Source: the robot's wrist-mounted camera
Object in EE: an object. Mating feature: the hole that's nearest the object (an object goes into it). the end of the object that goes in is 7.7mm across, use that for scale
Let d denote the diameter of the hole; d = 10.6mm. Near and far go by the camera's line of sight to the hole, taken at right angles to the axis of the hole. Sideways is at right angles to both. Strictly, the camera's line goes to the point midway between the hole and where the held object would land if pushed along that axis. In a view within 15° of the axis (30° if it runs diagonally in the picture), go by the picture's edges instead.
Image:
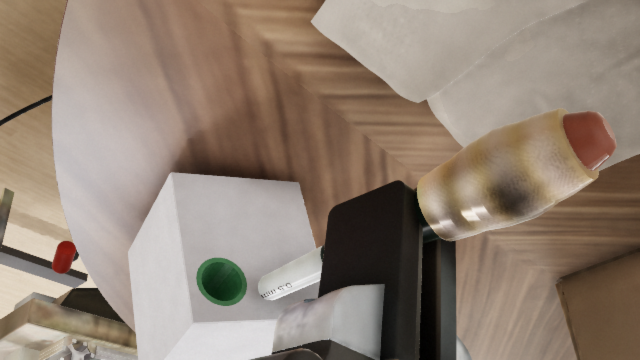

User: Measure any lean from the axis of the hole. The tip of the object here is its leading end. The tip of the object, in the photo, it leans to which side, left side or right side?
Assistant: left
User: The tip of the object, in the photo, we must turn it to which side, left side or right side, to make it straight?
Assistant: right
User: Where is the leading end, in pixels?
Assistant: [264, 290]
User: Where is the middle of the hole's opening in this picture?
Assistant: [222, 281]
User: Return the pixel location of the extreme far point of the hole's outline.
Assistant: [233, 267]
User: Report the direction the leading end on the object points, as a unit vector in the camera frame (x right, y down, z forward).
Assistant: [-0.71, 0.41, 0.57]
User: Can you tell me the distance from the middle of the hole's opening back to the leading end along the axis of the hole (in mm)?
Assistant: 1.7
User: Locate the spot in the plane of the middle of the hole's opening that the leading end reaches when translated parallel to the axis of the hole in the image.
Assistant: [261, 293]
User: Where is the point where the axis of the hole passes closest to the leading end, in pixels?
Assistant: [224, 278]
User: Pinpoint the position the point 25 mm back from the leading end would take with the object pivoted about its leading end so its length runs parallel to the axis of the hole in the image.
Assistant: [308, 241]
